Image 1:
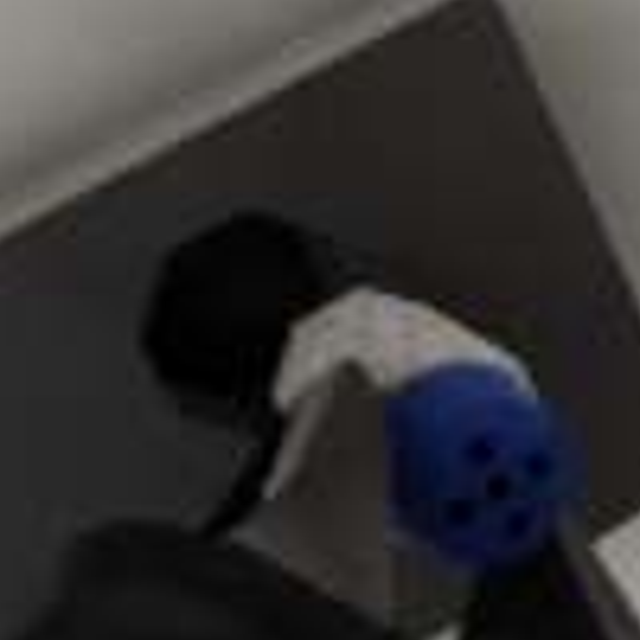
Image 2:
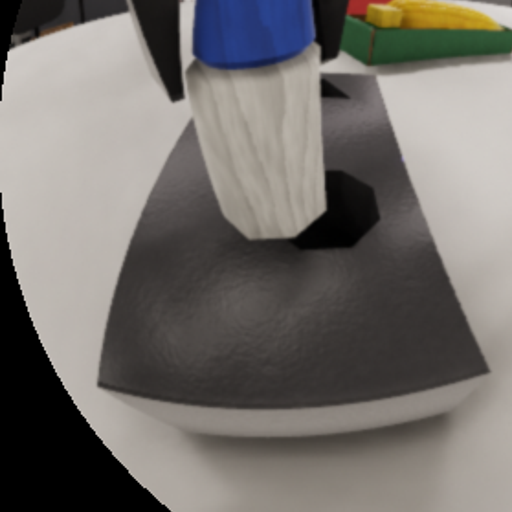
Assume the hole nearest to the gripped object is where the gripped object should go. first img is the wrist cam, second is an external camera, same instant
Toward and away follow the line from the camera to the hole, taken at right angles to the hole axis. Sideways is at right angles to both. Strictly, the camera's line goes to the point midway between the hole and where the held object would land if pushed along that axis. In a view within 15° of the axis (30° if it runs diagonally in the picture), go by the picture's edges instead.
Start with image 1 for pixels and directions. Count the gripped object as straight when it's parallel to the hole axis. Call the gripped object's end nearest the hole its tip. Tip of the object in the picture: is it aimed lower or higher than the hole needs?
higher
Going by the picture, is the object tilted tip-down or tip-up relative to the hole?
tip-up
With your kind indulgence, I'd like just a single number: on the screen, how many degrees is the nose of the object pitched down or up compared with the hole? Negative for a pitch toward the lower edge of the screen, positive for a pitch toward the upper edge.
+2°
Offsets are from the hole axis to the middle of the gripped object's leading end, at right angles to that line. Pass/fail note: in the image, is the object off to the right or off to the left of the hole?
Off to the right
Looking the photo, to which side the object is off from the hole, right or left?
Right
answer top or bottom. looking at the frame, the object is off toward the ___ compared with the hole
bottom
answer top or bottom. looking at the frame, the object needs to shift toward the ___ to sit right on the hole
top
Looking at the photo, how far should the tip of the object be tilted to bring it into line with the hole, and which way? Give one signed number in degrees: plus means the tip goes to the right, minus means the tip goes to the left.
2°
